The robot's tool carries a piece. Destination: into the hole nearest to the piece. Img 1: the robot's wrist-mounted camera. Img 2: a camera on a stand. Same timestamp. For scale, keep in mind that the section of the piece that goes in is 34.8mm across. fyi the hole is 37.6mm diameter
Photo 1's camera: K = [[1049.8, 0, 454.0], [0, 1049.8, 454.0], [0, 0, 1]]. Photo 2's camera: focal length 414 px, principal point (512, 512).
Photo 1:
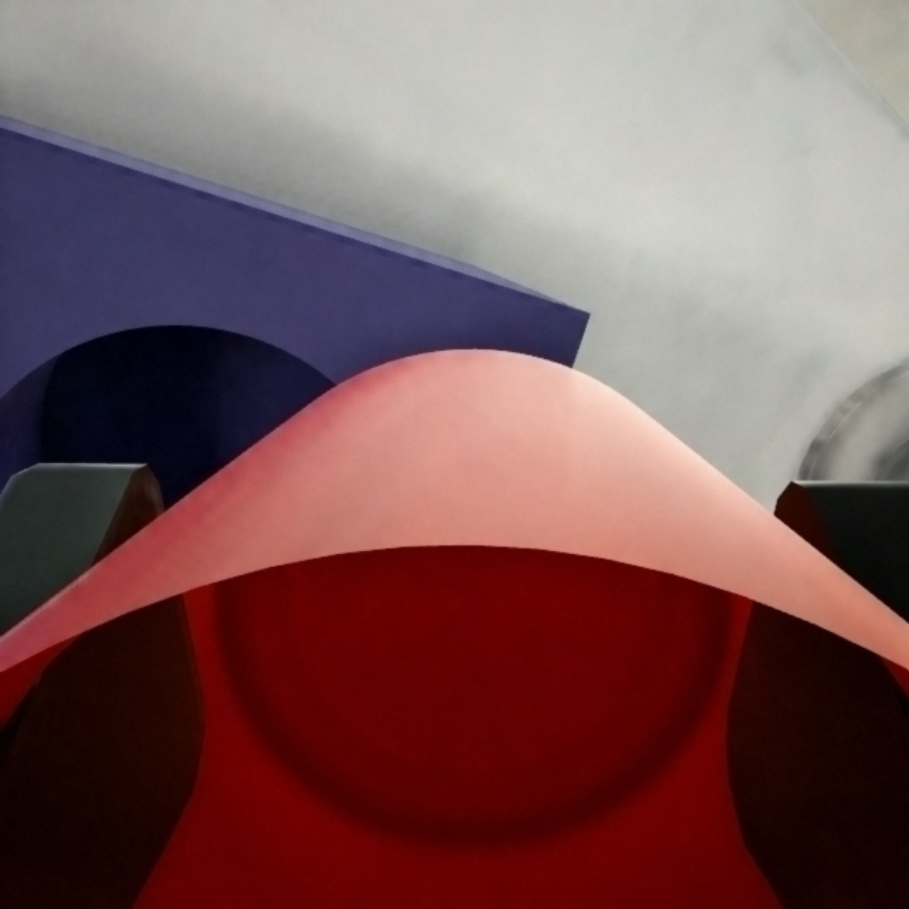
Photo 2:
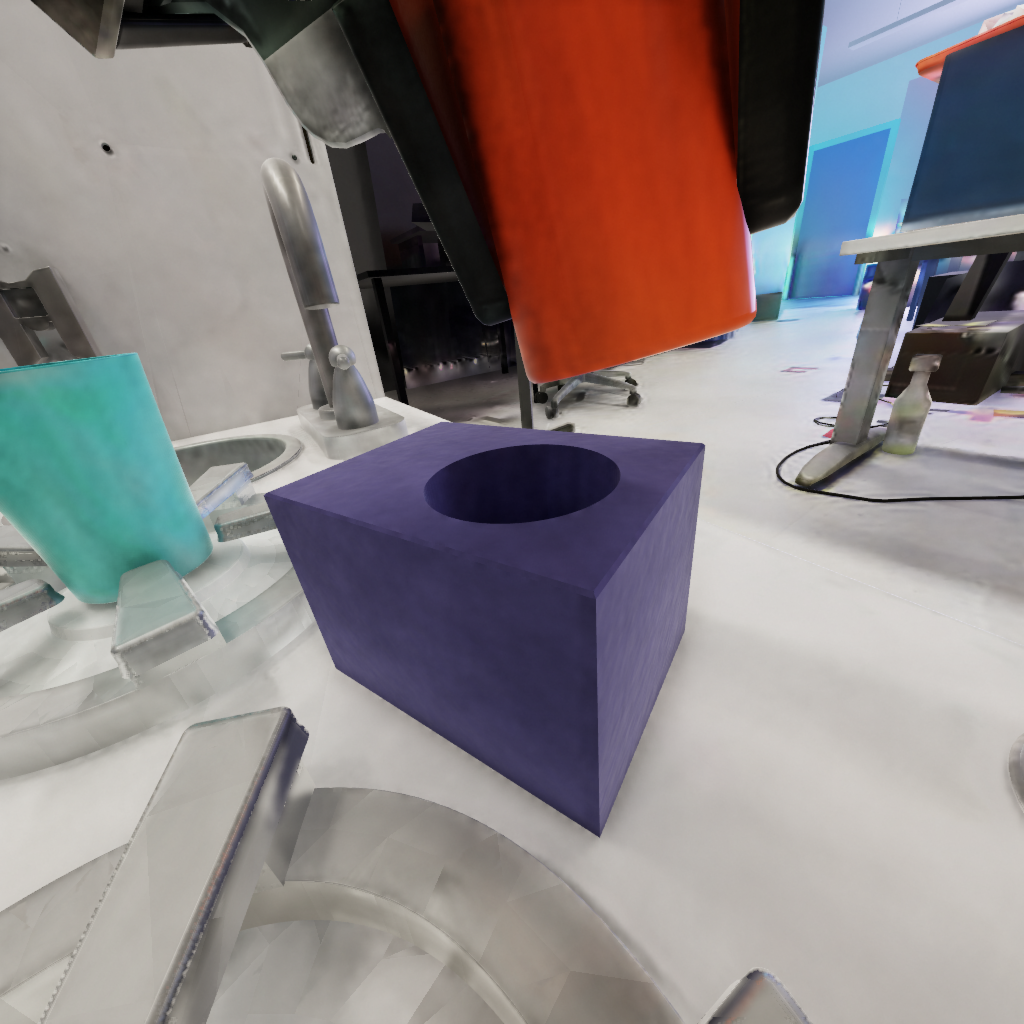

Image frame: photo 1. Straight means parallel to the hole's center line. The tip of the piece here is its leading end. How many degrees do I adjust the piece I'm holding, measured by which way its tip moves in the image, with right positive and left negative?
-11°

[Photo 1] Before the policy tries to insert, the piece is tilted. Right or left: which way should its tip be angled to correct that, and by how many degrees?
Left, 11 degrees

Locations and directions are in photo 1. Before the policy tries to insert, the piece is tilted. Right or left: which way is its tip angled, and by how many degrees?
Right, 11 degrees

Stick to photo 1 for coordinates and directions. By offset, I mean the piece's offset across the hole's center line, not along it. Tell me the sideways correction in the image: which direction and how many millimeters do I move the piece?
Left, 20.5 mm

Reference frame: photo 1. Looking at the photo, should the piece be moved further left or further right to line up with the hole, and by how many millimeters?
Further left, 20.5 mm

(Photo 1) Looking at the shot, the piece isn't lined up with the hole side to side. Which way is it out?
Right

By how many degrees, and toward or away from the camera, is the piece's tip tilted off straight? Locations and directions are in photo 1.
7 degrees, away from the camera.
